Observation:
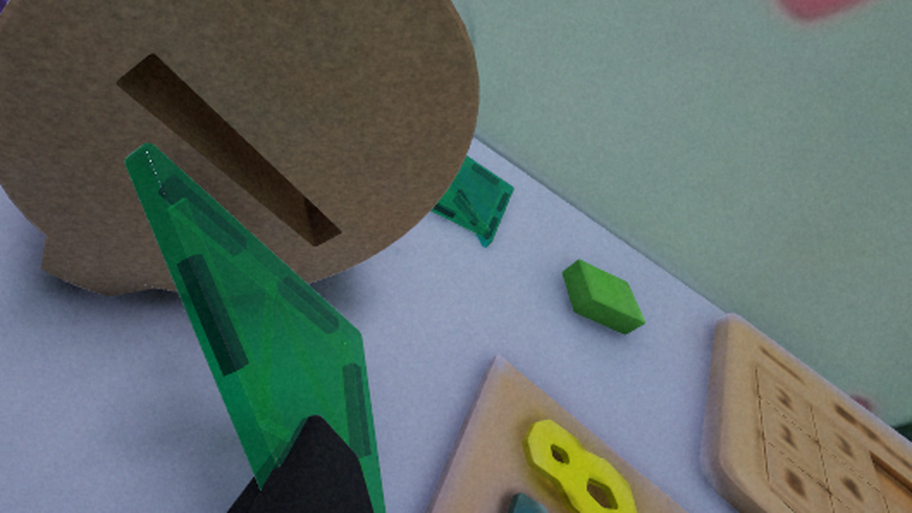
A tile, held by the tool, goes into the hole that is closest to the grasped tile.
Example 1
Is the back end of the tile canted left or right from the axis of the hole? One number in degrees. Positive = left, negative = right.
8
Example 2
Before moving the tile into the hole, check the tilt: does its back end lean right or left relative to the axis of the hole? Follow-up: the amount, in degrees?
8° left
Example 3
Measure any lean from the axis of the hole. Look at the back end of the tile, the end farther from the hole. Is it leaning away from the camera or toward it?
Toward it
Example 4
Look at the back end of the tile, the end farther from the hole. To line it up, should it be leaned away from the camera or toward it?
Away
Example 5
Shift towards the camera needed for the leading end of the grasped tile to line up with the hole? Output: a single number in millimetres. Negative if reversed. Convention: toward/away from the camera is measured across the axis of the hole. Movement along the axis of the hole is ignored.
0
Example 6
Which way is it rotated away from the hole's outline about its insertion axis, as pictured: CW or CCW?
CCW
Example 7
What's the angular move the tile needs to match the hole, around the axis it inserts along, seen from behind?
2 degrees clockwise
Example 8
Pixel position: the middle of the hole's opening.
[254, 174]
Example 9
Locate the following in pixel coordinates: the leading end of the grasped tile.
[267, 260]
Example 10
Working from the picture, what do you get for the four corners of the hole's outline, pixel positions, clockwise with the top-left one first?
[114, 83], [152, 51], [343, 232], [314, 247]
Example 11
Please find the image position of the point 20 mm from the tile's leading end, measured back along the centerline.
[262, 340]
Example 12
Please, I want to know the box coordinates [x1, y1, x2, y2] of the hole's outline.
[114, 51, 343, 247]
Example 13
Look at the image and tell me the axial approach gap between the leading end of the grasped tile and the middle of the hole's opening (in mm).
27
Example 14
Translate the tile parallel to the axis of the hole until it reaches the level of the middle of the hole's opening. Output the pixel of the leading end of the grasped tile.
[255, 173]
